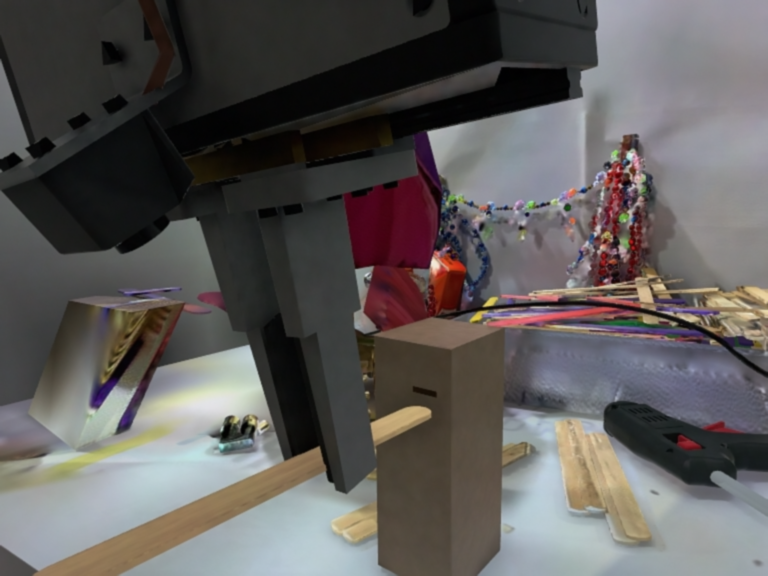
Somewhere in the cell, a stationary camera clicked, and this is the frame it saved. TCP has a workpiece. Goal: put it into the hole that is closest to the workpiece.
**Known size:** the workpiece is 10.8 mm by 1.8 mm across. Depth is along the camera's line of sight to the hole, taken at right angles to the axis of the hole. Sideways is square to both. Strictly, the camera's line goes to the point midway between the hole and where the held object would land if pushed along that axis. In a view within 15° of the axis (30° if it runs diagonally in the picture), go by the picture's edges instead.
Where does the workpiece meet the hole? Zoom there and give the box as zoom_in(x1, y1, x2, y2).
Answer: zoom_in(350, 330, 510, 490)
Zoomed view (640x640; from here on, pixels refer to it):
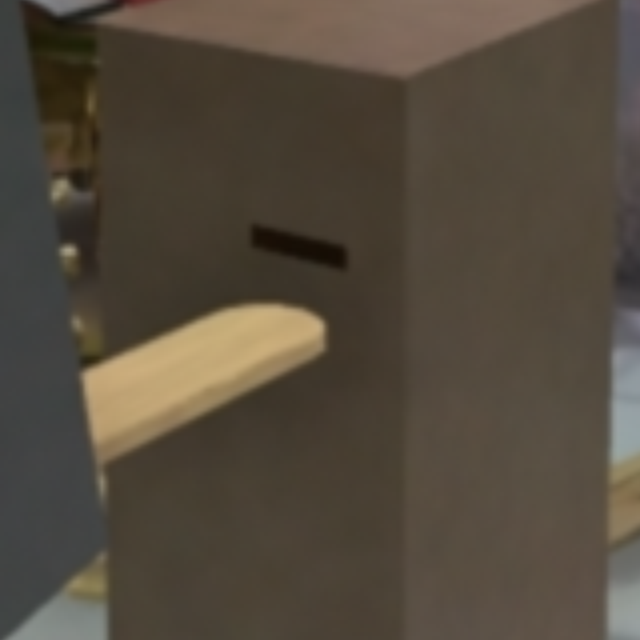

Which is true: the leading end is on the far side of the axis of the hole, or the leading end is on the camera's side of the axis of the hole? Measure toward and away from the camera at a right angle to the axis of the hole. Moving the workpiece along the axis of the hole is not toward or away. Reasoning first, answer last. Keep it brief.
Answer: Leading end at (299, 317), hole at (298, 246)
Gap along the axis ≈ 15.8 mm
Pushed straight in, it lands at (393, 267)
Its miss has a component of 76.3 px towards the camera
Scale that way ≈ 8.12 px/mm
Offset = 76.3 / 8.12 = 9.4 mm
Answer: camera's side

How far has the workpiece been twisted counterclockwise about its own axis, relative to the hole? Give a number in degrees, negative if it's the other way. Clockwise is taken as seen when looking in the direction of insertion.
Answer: +2

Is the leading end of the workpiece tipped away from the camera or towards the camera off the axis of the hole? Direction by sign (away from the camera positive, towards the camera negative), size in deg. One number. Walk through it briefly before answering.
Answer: Leading end at (299, 317)
20 mm back along its center line: (160, 382)
If it were straight, that would be at (160, 390)
The difference has a component of 4.1 px towards the camera
At about 8.8 px/mm, that's 4.1 / 8.8 = 0.5 mm
Its tail end leans asin(0.5 / 20) = 1° that way, so its leading end points away from the camera
Answer: +1

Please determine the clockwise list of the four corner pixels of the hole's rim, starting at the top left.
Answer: (250, 223), (347, 247), (346, 271), (250, 246)

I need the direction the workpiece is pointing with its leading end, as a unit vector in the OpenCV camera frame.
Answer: [0.63, -0.09, 0.77]

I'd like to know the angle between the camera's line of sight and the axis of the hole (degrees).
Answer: 39
